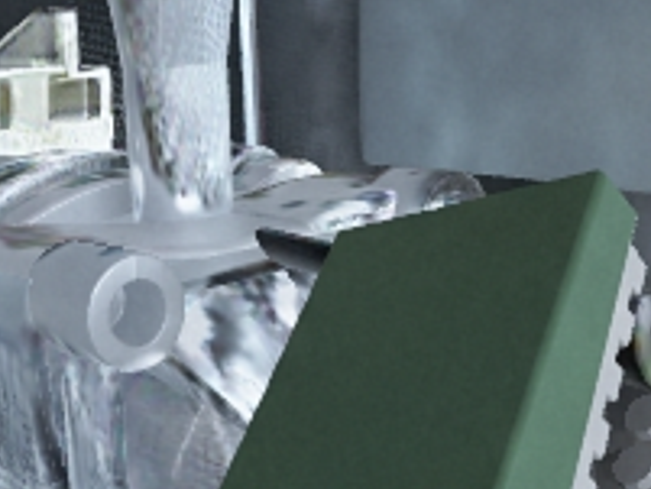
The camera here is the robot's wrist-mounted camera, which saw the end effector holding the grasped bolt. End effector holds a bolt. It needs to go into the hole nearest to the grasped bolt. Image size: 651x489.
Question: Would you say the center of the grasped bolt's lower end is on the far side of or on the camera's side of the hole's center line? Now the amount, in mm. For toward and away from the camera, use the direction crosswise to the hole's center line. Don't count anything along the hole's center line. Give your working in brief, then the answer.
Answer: Leading end at (271, 246), hole at (139, 313)
Gap along the axis ≈ 8.6 mm
Pushed straight in, it lands at (215, 236)
Its miss has a component of 58.6 px away from the camera
Scale that way ≈ 8.04 px/mm
Offset = 58.6 / 8.04 = 7.3 mm
So: far side, 7.3 mm

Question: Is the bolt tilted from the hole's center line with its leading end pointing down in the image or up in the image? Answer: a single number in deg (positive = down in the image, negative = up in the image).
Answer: -2

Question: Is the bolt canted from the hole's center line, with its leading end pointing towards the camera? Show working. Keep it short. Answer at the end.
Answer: If it were straight, the bolt would be seen about 41° from end-on
It's seen about 34° from end-on
Its tail end leans 41 - 34 = 7° towards the camera, so its leading end points away from the camera
So: no

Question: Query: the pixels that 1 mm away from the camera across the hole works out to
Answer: 8.3

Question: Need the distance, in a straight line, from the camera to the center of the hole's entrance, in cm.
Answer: 14.1 cm

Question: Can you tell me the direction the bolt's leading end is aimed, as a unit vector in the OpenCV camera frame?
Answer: [-0.55, -0.11, 0.83]

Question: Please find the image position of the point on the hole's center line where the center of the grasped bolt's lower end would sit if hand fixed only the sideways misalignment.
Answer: (193, 327)

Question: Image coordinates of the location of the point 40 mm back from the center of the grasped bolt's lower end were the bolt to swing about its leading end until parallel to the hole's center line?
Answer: (620, 309)

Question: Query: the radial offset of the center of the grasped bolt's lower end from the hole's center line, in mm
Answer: 11.5 mm
